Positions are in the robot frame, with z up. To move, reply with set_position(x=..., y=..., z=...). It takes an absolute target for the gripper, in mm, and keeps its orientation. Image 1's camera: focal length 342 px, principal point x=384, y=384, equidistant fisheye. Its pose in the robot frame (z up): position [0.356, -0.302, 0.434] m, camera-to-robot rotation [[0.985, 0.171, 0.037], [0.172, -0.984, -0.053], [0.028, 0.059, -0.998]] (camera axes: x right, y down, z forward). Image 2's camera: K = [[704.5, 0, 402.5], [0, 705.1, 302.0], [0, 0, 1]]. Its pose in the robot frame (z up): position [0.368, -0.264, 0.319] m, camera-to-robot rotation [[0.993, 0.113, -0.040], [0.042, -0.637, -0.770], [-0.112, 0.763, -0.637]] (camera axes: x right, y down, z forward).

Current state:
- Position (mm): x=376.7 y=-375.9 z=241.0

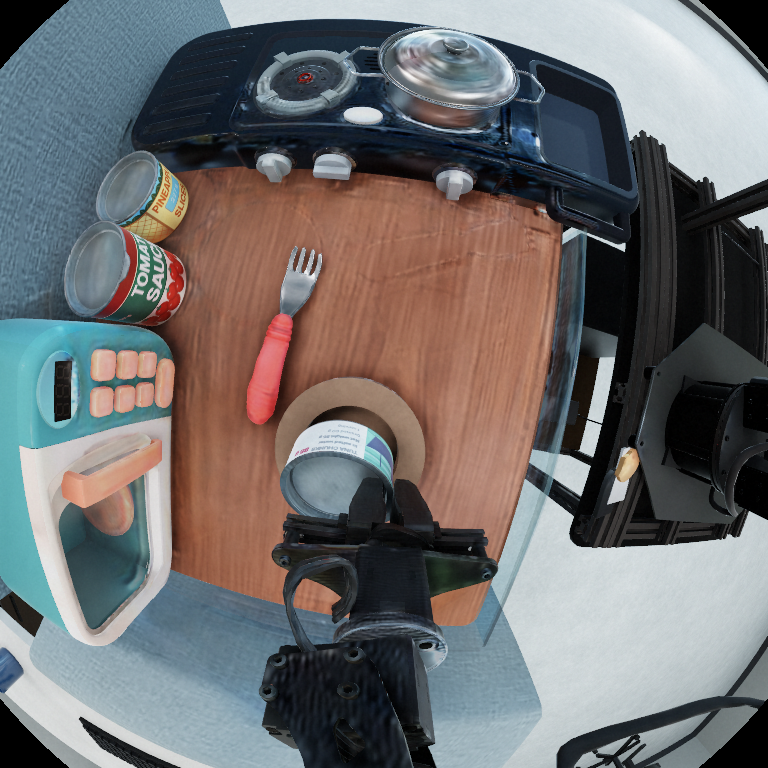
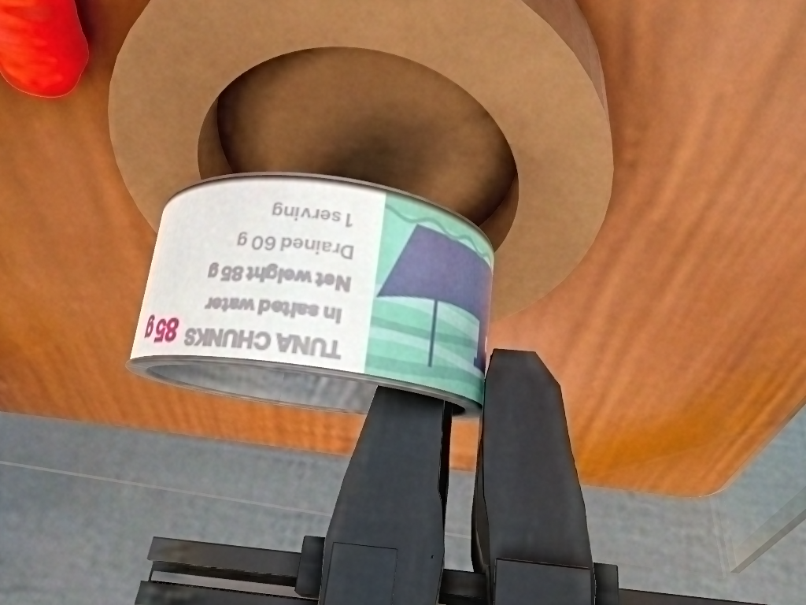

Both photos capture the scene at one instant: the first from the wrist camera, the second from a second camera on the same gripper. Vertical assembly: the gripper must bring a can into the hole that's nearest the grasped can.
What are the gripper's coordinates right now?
x=376.7 y=-375.9 z=241.0
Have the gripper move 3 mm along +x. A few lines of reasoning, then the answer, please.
Now at x=376.7 y=-375.9 z=241.0
Move by x=3.0 y=0.0 z=0.0
x: 376.7 + 3.0 = 379.7
y: -375.9 + 0.0 = -375.9
z: 241.0 + 0.0 = 241.0
Answer: set_position(x=379.7, y=-375.9, z=241.0)
